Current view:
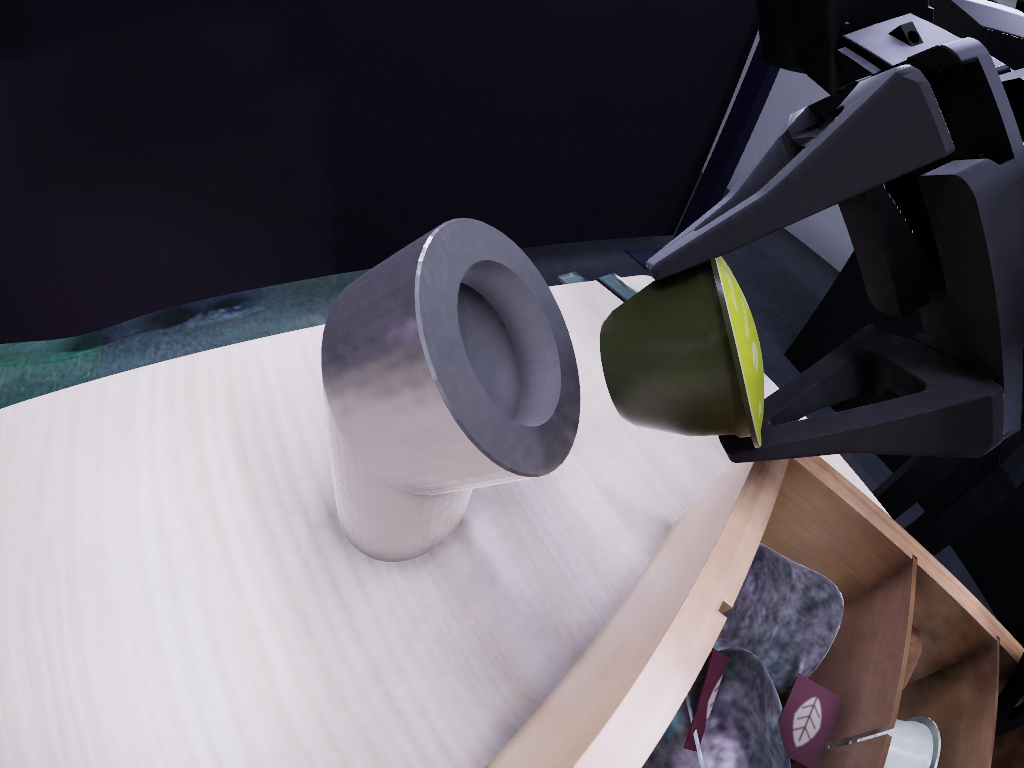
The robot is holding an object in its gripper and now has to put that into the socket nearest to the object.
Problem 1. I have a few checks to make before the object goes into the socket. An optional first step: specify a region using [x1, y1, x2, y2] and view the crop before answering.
[380, 140, 840, 600]
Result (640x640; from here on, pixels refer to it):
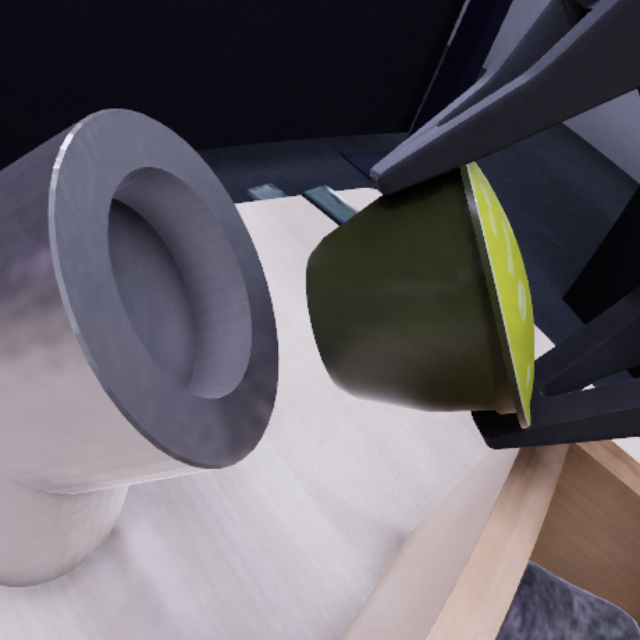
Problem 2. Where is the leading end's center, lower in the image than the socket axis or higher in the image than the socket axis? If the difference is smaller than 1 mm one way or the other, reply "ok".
lower
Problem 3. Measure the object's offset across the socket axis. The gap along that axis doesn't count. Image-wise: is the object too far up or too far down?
Too far down
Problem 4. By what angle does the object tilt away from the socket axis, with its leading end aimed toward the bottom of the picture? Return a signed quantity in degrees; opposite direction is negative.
-4
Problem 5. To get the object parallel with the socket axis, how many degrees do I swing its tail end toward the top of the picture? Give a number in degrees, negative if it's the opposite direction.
+4
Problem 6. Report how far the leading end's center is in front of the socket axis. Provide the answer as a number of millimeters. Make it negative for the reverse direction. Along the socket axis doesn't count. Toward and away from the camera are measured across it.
-17.1
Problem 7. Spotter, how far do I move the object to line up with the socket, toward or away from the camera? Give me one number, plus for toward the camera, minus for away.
+17.1 mm
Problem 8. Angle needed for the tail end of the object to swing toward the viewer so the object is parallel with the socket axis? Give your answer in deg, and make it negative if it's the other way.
+1
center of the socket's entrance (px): (189, 279)
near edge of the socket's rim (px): (118, 294)
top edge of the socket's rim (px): (150, 166)
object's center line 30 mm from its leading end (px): (477, 287)
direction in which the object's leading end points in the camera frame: [-0.83, 0.20, 0.51]
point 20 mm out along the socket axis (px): (283, 243)
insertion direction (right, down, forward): [-0.81, 0.26, 0.53]
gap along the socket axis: 17.8 mm
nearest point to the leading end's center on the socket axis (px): (272, 247)
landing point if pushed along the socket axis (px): (253, 344)
